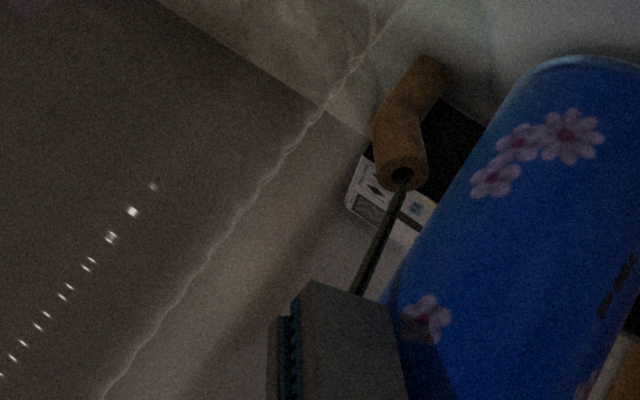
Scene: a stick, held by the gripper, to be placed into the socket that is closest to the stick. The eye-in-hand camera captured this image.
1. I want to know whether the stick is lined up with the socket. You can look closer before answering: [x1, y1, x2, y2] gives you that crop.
[350, 150, 470, 270]
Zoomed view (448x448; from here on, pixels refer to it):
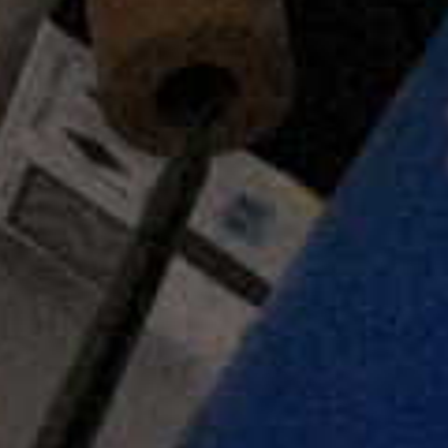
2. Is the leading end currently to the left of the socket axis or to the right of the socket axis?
Right
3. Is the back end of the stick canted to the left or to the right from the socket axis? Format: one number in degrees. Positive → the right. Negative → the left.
-15
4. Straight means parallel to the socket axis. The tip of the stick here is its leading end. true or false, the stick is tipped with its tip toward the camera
false
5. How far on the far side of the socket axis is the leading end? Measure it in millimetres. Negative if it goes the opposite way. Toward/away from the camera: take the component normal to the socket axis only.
-5.5
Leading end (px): (215, 104)
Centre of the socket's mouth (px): (197, 94)
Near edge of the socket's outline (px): (192, 63)
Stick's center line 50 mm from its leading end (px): (107, 345)
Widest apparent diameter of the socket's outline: 90 px
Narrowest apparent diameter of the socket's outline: 61 px
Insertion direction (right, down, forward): [-0.02, -0.74, 0.67]
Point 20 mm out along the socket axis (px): (220, 230)
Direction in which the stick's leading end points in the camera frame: [0.32, -0.45, 0.84]
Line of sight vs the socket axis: 46°
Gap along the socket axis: 7.3 mm
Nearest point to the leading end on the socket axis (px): (205, 142)
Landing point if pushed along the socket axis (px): (207, 57)
